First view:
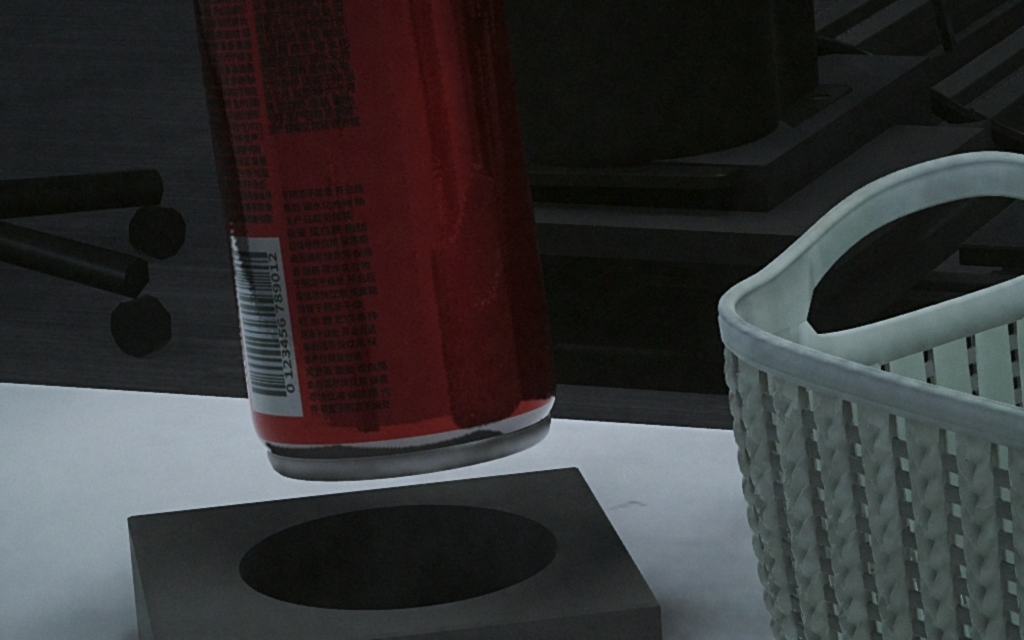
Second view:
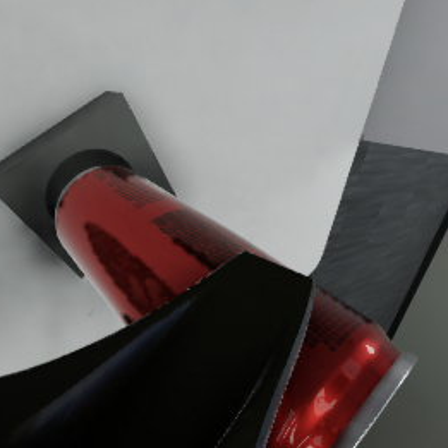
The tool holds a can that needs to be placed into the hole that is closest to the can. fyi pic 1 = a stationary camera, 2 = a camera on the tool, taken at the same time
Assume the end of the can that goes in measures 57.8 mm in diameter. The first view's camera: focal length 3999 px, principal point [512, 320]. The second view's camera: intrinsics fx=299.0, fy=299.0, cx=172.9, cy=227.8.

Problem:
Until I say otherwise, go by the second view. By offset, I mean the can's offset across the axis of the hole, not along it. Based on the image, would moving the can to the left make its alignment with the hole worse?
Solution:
Yes

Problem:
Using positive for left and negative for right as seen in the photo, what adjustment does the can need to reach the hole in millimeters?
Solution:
-4.2 mm

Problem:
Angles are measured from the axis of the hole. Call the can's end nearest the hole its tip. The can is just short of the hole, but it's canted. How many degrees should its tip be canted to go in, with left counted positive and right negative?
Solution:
-6°

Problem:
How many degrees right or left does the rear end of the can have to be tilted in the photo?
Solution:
6° left.

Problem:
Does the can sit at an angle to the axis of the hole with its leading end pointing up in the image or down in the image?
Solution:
Up

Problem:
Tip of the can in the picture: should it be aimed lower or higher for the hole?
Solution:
lower
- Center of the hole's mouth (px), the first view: [398, 555]
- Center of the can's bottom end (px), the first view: [411, 452]
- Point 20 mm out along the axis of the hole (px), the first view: [390, 455]
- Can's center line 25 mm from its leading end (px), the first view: [394, 321]
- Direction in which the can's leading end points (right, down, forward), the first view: [0.12, 0.98, 0.14]
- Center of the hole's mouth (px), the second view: [96, 197]
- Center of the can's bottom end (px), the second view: [100, 209]
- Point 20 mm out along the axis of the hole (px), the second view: [107, 207]
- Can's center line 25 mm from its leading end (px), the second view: [121, 228]
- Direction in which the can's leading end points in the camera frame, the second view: [-0.60, -0.45, 0.66]
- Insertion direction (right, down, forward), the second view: [-0.52, -0.39, 0.76]
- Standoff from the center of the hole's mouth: 2.09 cm
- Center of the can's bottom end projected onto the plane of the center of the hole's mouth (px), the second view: [89, 198]
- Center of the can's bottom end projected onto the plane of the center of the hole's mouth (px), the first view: [419, 556]

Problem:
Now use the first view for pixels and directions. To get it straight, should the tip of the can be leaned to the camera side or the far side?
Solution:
Lean it 8° to the far side.

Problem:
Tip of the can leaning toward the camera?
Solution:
Yes

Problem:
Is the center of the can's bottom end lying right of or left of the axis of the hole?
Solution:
Right

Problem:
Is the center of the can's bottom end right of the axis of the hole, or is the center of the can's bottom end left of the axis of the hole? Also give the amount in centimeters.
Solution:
0.39 cm right
